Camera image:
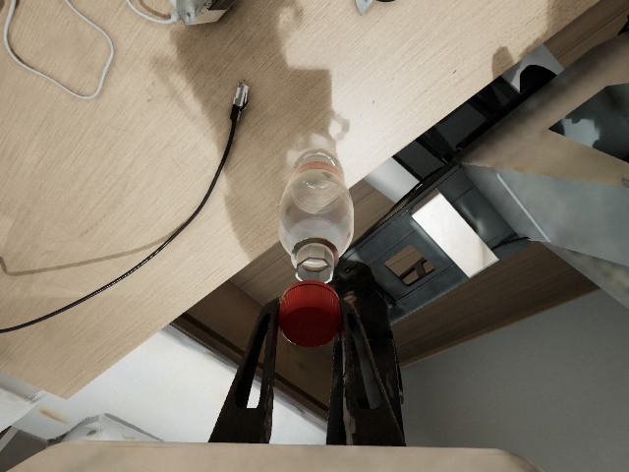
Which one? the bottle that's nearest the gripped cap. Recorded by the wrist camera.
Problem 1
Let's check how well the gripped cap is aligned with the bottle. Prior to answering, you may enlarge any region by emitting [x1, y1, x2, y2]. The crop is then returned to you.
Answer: [230, 200, 400, 370]
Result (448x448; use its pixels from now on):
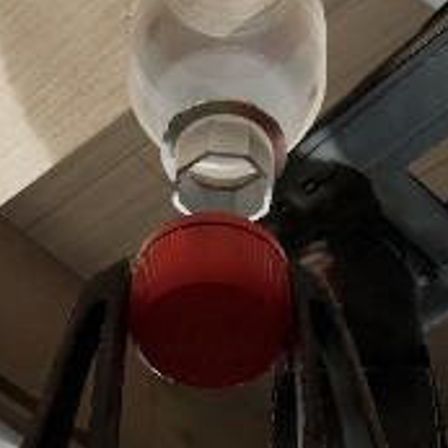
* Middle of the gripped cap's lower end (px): (211, 273)
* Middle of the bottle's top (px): (222, 192)
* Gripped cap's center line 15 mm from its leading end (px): (210, 329)
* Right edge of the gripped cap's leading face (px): (288, 276)
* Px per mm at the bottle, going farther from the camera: 3.2
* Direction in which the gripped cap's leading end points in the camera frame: [0.01, -0.45, 0.89]
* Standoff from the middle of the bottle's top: 33.1 mm
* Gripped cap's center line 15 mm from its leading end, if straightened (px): (209, 333)
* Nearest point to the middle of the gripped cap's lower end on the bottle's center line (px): (219, 294)
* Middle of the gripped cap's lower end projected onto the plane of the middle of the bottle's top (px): (216, 172)
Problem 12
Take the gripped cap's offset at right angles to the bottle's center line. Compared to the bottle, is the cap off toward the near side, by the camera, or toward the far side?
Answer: Toward the near side, 5.8 mm.
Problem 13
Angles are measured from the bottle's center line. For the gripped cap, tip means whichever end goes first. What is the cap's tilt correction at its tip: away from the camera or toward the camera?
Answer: The tip needs 4° toward the camera.
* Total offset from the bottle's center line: 6.0 mm
